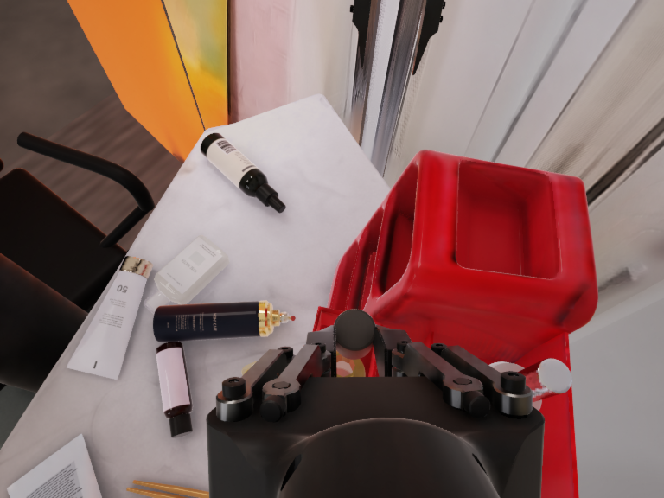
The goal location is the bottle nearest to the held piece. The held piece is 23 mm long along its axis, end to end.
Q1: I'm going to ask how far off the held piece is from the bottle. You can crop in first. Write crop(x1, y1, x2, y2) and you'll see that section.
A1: crop(280, 290, 390, 400)
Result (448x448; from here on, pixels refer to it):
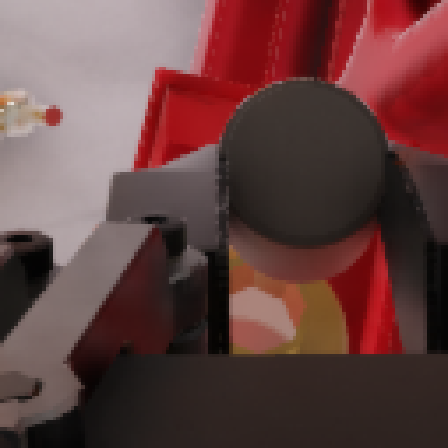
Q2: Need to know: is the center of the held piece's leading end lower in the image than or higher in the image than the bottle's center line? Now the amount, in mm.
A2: 6 mm higher
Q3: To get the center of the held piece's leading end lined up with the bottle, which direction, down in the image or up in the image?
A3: down
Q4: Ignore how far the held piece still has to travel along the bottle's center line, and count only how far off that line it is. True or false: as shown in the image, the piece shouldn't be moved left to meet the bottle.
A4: False
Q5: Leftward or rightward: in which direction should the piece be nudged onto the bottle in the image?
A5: Leftward
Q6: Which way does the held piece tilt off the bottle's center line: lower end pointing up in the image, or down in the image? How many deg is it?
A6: 2° up
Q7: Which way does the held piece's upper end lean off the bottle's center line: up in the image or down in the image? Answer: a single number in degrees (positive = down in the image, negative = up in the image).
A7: 2
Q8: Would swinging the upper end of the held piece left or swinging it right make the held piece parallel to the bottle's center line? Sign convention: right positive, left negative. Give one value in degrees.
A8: 2
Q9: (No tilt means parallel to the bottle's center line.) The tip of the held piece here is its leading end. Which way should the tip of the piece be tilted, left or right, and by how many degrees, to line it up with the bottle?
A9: Left, 2 degrees
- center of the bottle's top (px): [257, 305]
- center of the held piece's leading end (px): [298, 203]
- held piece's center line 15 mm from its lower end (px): [302, 175]
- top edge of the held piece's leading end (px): [296, 125]
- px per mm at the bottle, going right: 6.5
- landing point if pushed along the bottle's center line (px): [280, 267]
